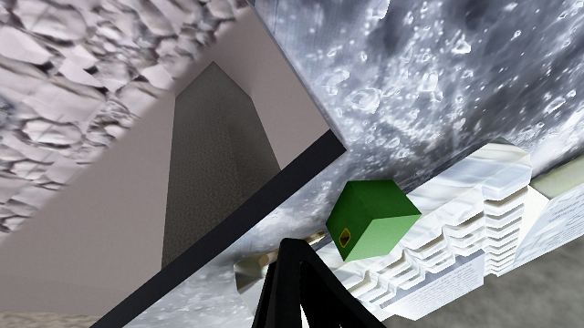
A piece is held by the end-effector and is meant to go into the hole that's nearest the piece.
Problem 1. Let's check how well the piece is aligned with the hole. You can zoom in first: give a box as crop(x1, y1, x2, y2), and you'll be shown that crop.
crop(290, 180, 390, 280)
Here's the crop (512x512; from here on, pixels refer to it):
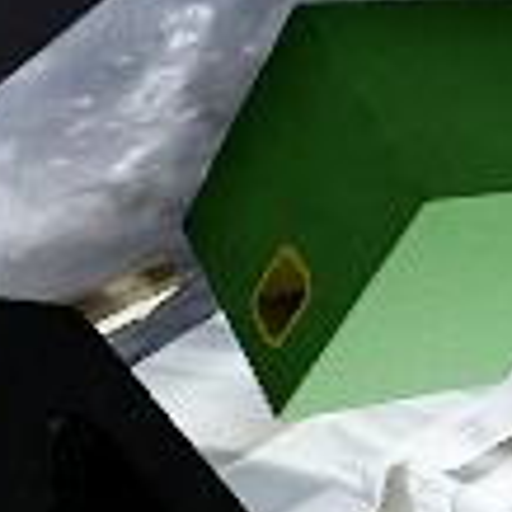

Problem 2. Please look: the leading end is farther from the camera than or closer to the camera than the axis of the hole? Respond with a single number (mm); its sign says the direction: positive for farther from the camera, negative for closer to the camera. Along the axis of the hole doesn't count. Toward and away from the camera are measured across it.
5.9

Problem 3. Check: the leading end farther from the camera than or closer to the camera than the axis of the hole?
farther

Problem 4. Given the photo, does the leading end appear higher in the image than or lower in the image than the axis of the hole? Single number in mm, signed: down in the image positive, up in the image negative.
-3.1

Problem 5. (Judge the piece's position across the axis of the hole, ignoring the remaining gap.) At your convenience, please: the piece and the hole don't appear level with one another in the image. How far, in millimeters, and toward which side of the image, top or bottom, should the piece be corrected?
Toward the bottom, 3.1 mm

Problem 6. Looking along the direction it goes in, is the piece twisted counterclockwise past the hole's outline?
No.

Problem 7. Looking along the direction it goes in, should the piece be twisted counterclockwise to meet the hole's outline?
Yes.

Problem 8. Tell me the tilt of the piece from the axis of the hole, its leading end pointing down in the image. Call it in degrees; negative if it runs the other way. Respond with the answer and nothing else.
-11

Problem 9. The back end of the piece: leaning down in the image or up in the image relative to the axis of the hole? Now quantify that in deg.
down, 11°

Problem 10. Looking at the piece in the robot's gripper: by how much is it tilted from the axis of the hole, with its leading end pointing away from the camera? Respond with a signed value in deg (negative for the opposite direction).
20

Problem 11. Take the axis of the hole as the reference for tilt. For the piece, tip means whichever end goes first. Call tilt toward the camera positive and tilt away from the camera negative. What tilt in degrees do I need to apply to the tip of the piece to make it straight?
+20°

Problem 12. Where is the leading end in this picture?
(152, 285)

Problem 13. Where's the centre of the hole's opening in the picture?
(280, 296)

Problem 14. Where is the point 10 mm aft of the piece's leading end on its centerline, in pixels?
(97, 310)

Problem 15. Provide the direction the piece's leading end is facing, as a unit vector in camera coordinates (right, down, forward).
[0.70, -0.07, 0.71]

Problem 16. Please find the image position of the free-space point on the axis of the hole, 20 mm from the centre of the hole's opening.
(131, 316)

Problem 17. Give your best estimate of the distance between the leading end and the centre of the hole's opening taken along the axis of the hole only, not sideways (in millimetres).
13.6 mm

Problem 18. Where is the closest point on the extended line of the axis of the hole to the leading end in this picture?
(180, 310)

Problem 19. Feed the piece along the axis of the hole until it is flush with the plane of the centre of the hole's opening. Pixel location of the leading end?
(249, 273)

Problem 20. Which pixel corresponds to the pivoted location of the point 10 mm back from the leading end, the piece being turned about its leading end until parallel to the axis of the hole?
(77, 295)
